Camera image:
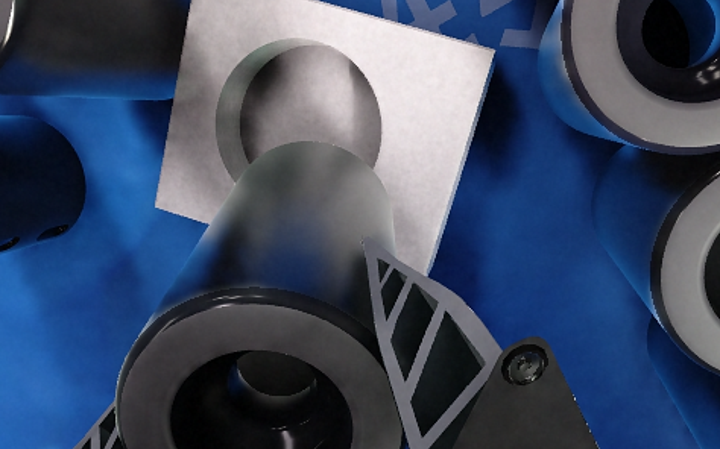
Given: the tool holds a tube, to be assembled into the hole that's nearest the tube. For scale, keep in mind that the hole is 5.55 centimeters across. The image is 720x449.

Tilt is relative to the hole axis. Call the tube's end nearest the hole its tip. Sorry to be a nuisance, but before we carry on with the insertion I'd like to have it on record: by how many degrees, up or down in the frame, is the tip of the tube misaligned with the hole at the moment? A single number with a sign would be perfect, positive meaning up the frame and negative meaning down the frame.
+13°
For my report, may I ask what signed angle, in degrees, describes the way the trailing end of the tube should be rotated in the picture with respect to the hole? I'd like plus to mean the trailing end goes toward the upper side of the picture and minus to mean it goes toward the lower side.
+13°
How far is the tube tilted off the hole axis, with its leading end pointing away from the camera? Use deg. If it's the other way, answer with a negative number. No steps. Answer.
7
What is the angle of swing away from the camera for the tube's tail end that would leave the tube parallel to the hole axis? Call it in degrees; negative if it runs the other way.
7
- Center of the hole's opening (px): x=296, y=130
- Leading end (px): x=311, y=221
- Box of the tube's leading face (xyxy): [229, 140, 392, 295]
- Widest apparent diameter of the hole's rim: 178 px
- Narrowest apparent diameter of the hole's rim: 165 px
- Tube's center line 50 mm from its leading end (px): x=296, y=285
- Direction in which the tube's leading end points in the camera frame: [0.00, -0.43, 0.90]
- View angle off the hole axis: 16°
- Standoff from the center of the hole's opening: 9 mm
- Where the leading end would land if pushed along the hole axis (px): x=318, y=217
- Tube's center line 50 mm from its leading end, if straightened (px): x=258, y=251
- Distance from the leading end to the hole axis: 29 mm
